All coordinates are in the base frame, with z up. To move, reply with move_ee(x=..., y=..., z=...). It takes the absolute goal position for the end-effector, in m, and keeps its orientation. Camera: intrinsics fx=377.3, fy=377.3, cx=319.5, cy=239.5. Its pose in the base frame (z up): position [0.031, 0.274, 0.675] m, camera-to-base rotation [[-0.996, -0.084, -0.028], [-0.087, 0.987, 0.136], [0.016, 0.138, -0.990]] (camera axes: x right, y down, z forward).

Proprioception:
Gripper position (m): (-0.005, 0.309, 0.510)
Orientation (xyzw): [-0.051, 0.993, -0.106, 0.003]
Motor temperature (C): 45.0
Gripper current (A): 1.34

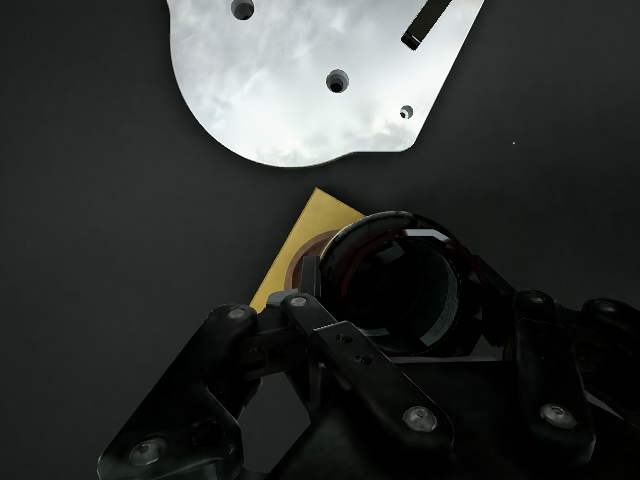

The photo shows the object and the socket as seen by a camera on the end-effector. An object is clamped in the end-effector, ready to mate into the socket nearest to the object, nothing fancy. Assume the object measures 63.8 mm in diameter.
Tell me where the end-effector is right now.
(-0.005, 0.309, 0.510)

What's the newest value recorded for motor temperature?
45.0 C
